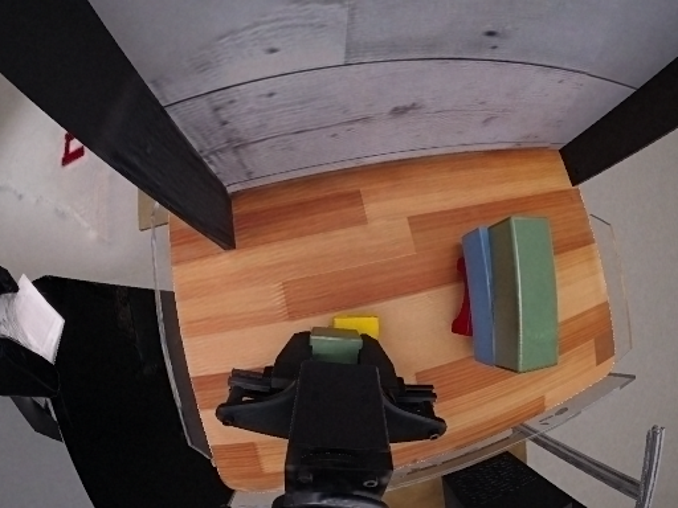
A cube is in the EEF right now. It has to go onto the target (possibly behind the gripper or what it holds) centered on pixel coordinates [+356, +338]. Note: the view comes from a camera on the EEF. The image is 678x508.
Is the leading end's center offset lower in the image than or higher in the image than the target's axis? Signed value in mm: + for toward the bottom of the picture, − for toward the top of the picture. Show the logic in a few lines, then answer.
Leading end at (333, 350), target at (356, 338)
Gap along the axis ≈ 8.3 mm
Pushed straight on, it lands at (333, 348)
Its miss has a component of 10.0 px toward the bottom of the picture
Scale that way ≈ 1.49 px/mm
Offset = 10.0 / 1.49 = 6.7 mm
=> 6.7
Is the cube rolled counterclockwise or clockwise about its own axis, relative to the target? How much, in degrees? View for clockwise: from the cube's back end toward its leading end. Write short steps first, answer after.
Across its leading end, its midline runs from (310, 348) to (355, 351)
Matched to the target, that would run from (310, 350) to (356, 349)
So it's rolled about 5° clockwise
=> 5° clockwise
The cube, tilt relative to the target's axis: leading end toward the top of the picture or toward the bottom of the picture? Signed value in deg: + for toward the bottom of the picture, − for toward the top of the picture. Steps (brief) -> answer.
Leading end at (333, 350)
20 mm back along its center line: (333, 358)
If it were straight, that would be at (333, 355)
The difference has a component of 3.8 px toward the bottom of the picture
At about 1.71 px/mm, that's 3.8 / 1.71 = 2.2 mm
Its back end leans asin(2.2 / 20) = 6° that way, so its leading end points toward the top of the picture
=> -6
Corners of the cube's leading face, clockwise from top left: (312, 325), (357, 328), (354, 373), (309, 370)
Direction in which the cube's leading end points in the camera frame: [-0.03, 0.06, 1.00]
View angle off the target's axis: 8°
